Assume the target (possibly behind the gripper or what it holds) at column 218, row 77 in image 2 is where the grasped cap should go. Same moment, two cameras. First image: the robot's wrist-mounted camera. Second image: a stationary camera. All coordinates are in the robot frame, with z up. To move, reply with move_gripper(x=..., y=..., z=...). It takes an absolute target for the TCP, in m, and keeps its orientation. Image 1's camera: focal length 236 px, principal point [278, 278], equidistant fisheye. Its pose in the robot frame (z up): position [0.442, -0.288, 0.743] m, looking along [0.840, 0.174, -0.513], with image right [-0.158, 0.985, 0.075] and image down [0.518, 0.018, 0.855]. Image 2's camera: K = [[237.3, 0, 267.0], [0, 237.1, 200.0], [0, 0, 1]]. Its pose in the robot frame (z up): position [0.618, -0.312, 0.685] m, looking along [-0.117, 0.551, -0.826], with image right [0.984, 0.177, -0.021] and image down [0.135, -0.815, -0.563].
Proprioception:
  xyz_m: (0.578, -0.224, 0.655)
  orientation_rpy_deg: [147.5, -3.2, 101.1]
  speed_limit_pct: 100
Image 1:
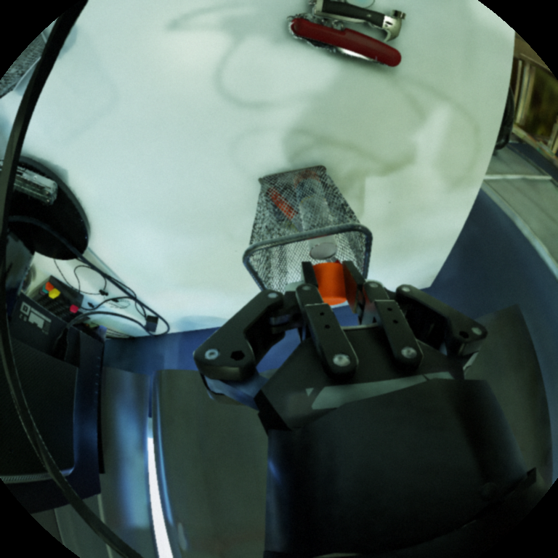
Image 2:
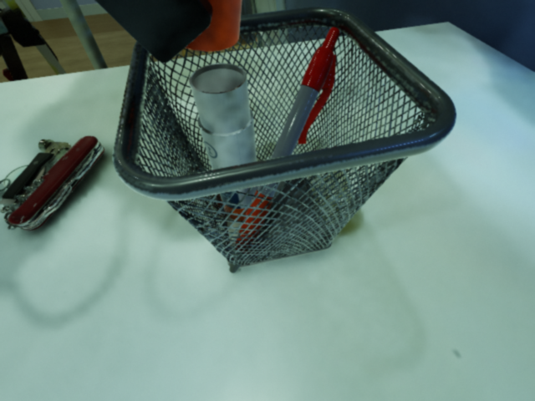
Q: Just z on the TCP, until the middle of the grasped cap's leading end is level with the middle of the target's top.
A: move_gripper(x=0.578, y=-0.224, z=0.637)
